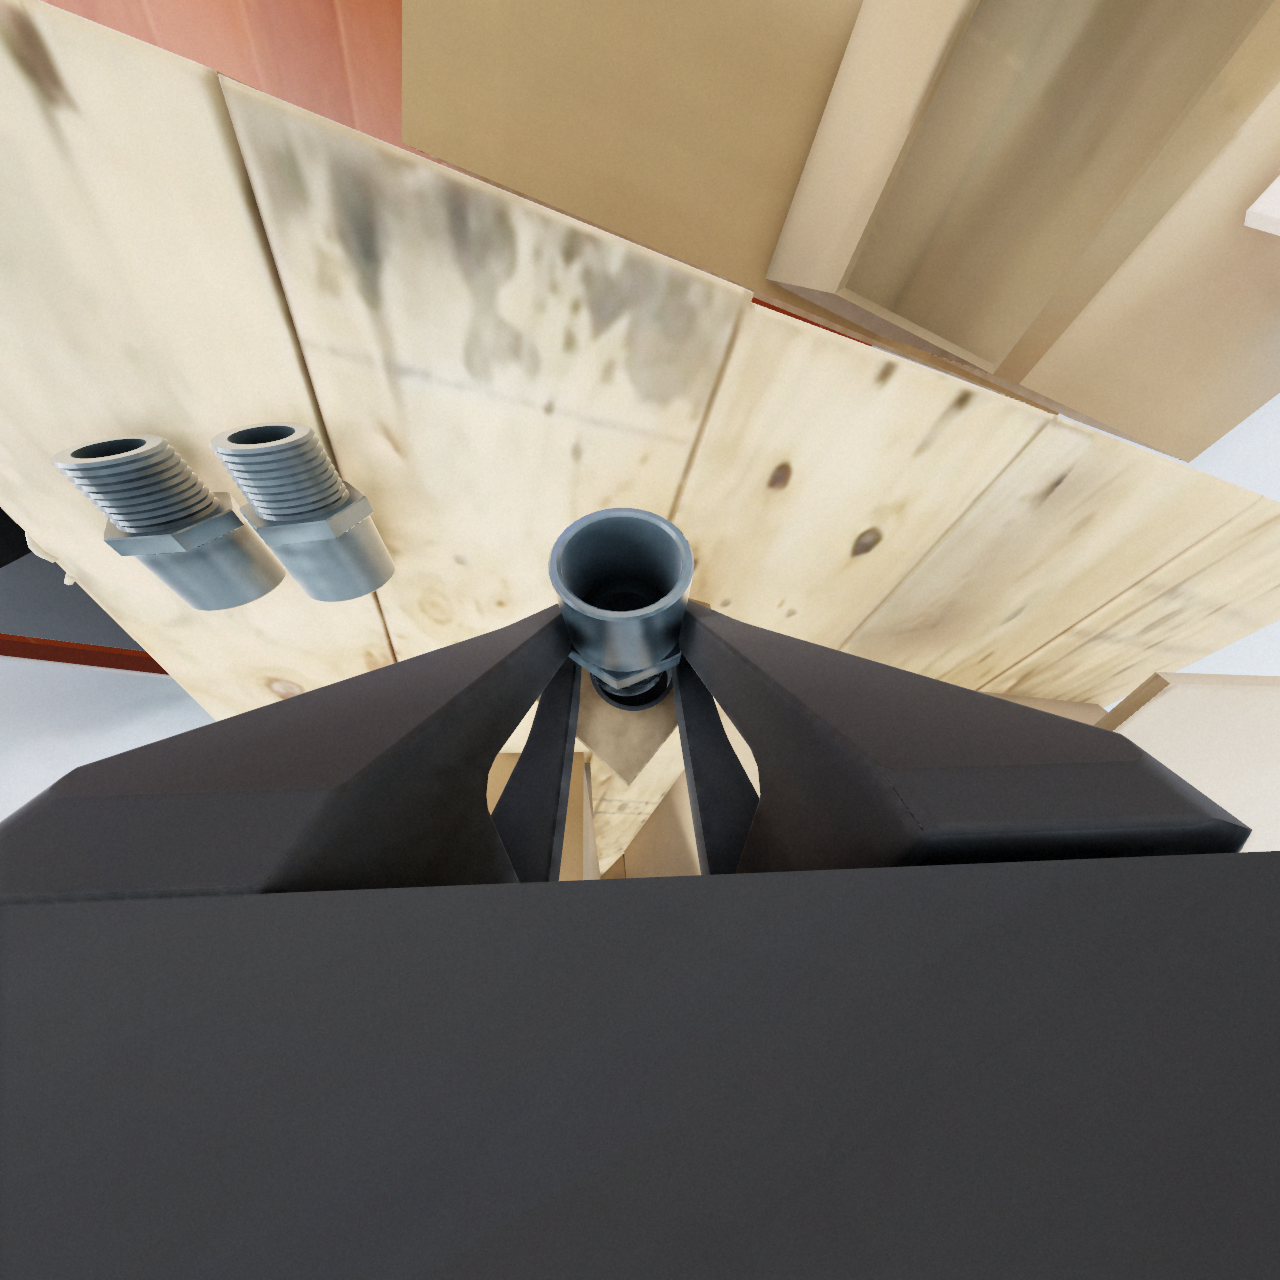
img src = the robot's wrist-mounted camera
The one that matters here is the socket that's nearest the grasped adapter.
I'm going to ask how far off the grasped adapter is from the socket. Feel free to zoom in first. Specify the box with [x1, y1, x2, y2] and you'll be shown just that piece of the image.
[470, 510, 740, 780]
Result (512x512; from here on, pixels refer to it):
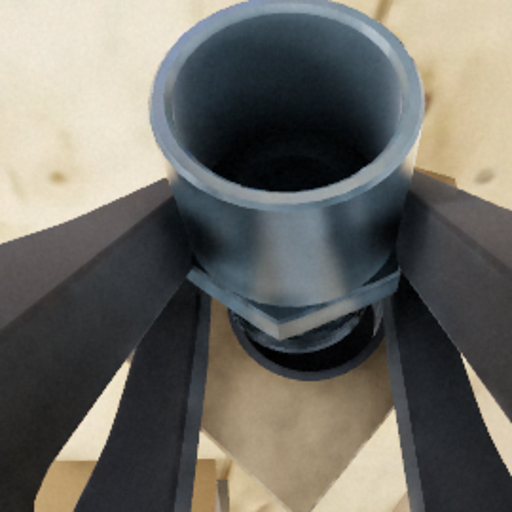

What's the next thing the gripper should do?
Tilt the grasped adapter's tail end 9° toward the camera, pivoting on its leading end. Shift the grasped adapter 1.8 mm right. Then slide it straight in.
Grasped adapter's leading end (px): (297, 287)
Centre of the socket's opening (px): (310, 297)
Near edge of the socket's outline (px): (310, 372)
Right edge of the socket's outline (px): (384, 296)
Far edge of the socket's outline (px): (309, 228)
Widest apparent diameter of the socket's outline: 148 px
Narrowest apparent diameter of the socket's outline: 142 px
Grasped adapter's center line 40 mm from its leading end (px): (287, 106)
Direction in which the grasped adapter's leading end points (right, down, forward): [-0.01, 0.48, 0.88]
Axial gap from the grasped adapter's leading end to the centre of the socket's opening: 5.4 mm
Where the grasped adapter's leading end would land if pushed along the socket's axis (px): (298, 297)
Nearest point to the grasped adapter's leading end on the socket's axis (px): (310, 287)
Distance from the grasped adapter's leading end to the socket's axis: 1.8 mm
